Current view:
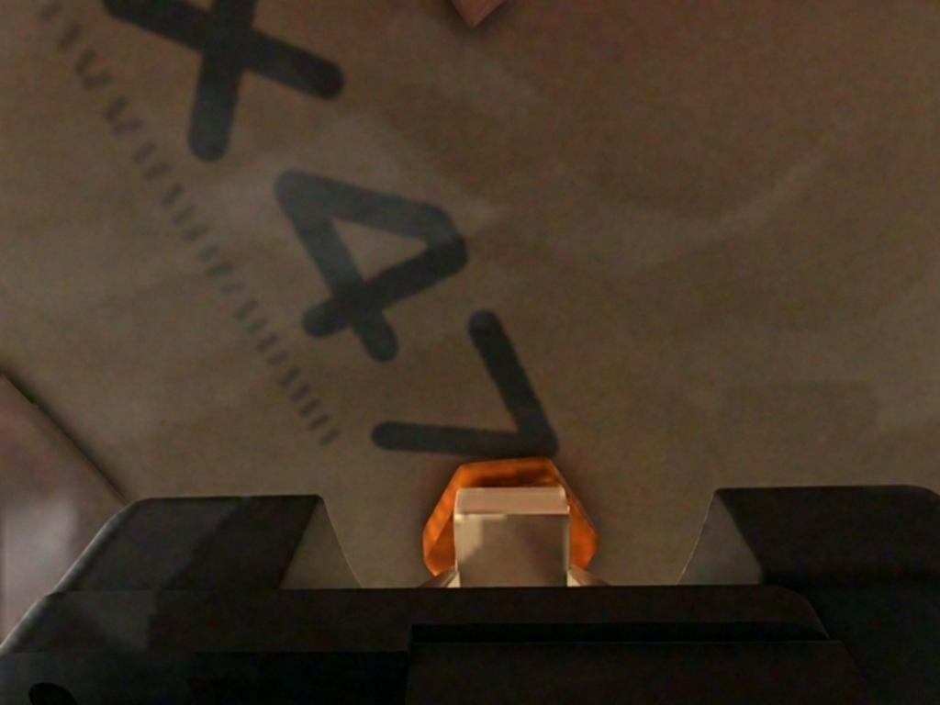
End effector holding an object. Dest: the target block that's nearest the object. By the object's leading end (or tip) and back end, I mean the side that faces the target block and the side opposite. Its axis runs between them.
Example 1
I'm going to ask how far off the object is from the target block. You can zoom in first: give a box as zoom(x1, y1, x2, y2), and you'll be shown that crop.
zoom(350, 365, 690, 705)
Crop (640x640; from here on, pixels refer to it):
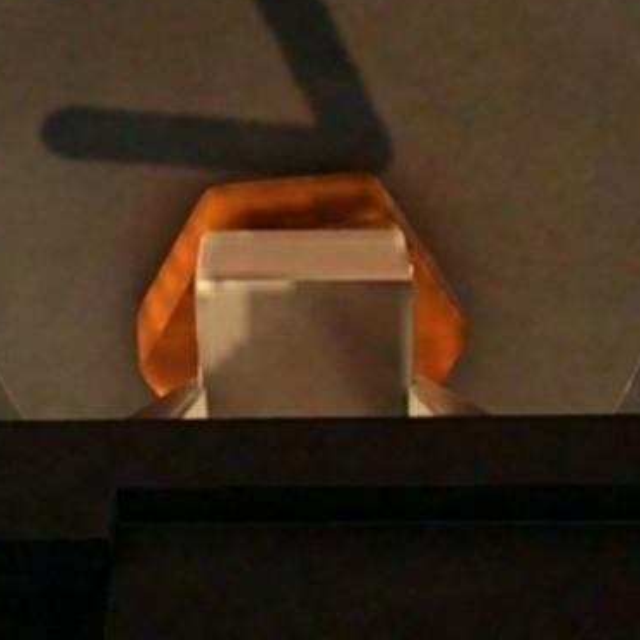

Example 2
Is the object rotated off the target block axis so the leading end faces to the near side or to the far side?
Far side

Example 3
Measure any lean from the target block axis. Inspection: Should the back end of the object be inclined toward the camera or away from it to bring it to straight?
The back end should be inclined 8° away from the camera.

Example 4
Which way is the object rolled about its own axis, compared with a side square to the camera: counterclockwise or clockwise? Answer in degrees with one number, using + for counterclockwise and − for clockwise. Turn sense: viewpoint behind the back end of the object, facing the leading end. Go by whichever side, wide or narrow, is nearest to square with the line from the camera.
-1

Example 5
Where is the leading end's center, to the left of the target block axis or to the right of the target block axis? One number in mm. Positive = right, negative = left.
-2.3

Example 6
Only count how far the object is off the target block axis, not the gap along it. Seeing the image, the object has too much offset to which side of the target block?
The left

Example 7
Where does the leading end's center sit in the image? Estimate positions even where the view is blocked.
(306, 404)

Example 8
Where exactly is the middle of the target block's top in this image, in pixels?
(308, 354)

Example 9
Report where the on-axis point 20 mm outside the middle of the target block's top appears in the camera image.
(333, 447)

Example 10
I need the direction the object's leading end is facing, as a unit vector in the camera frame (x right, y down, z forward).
[0.05, -0.23, 0.97]

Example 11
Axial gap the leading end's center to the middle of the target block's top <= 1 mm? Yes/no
No

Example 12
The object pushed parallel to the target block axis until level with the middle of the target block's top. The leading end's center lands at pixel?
(294, 355)

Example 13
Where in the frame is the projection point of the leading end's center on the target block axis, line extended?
(321, 403)

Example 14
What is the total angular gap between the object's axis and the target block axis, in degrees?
11 degrees
